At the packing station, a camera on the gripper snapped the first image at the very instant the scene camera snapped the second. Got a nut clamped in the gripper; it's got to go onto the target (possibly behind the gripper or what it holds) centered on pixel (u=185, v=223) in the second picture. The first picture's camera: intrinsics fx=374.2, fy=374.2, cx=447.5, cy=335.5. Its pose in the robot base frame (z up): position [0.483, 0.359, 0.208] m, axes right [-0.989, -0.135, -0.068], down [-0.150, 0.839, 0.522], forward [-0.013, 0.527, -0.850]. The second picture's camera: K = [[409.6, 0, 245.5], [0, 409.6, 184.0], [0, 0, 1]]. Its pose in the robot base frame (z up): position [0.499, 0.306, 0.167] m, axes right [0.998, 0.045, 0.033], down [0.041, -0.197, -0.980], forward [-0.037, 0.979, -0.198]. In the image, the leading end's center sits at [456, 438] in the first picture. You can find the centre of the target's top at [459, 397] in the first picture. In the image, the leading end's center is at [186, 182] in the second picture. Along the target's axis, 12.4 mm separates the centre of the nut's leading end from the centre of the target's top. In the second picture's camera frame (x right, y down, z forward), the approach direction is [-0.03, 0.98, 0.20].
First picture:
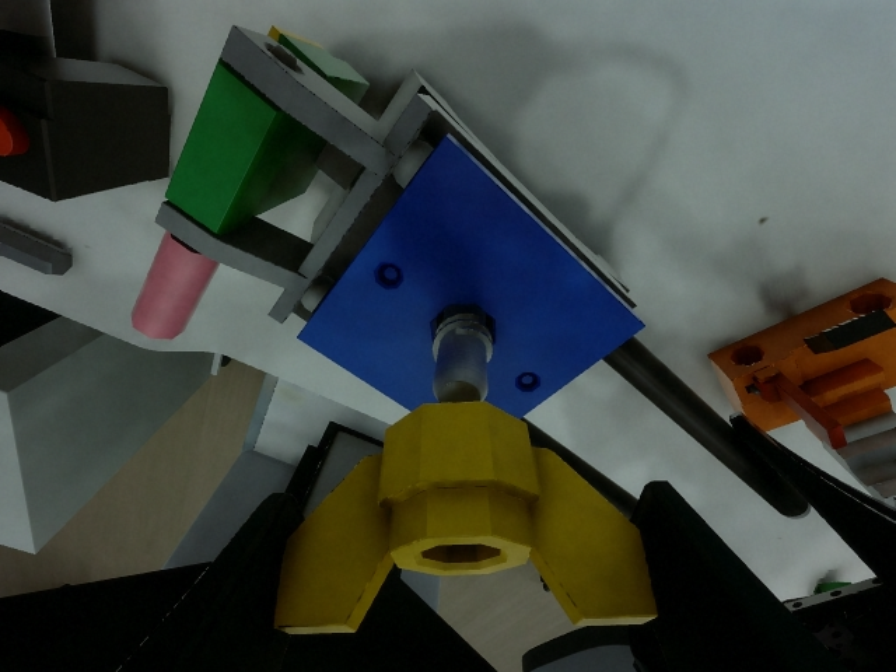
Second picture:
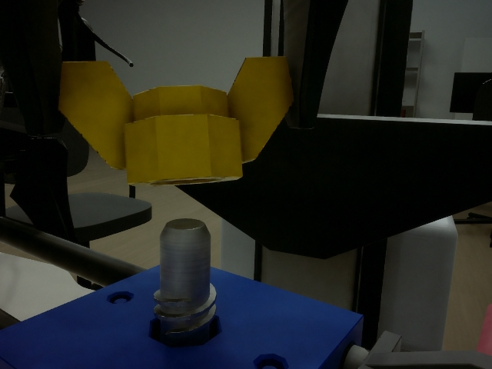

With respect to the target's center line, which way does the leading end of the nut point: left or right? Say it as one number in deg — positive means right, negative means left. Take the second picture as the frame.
4
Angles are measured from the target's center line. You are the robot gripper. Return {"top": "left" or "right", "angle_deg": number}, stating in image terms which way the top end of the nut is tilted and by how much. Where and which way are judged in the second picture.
{"top": "left", "angle_deg": 4}
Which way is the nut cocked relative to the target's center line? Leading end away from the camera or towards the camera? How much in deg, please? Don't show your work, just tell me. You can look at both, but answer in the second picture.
14 deg towards
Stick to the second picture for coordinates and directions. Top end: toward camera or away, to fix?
toward
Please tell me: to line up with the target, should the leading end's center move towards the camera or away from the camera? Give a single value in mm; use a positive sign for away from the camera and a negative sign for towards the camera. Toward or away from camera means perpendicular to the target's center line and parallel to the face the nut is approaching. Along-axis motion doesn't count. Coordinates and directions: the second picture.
-2.9
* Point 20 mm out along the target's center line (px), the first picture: [455, 454]
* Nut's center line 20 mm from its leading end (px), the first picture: [459, 522]
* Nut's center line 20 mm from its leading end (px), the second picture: [182, 119]
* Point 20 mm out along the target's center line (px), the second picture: [185, 160]
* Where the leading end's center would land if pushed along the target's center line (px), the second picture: [186, 220]
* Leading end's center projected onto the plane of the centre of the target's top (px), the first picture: [458, 405]
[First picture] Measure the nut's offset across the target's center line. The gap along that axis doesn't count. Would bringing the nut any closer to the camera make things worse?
No
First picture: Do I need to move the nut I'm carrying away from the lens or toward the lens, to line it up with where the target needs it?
I need to move it toward the lens.
